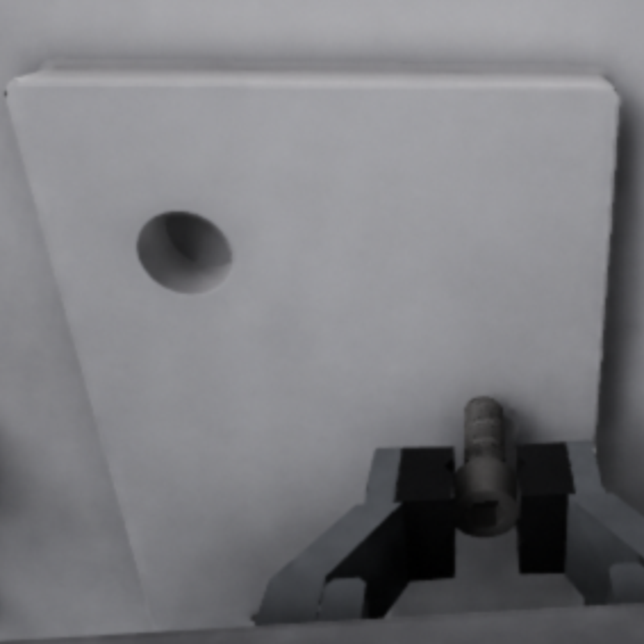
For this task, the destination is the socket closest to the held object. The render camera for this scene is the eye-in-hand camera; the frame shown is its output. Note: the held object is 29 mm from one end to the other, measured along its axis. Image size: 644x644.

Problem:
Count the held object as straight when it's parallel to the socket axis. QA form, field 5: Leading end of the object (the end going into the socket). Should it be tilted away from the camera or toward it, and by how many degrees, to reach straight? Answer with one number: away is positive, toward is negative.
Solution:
6.0°
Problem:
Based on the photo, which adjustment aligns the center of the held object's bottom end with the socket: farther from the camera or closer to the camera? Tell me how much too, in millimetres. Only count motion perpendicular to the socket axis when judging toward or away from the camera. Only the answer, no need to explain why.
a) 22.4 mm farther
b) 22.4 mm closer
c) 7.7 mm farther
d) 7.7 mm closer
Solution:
c
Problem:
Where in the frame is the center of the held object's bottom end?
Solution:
(483, 409)
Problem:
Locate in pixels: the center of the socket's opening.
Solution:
(497, 433)
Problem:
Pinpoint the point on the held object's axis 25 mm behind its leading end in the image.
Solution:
(485, 500)
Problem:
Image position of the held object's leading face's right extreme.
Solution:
(503, 408)
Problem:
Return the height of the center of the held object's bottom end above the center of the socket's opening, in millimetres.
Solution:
1.8 mm
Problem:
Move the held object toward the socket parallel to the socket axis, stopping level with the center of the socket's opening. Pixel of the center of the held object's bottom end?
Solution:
(483, 405)
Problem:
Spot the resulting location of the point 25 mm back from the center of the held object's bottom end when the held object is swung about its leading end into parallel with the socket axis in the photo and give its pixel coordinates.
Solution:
(486, 489)
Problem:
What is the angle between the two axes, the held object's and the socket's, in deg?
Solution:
6.0°
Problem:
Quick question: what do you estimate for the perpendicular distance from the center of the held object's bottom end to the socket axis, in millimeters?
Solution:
8.2 mm
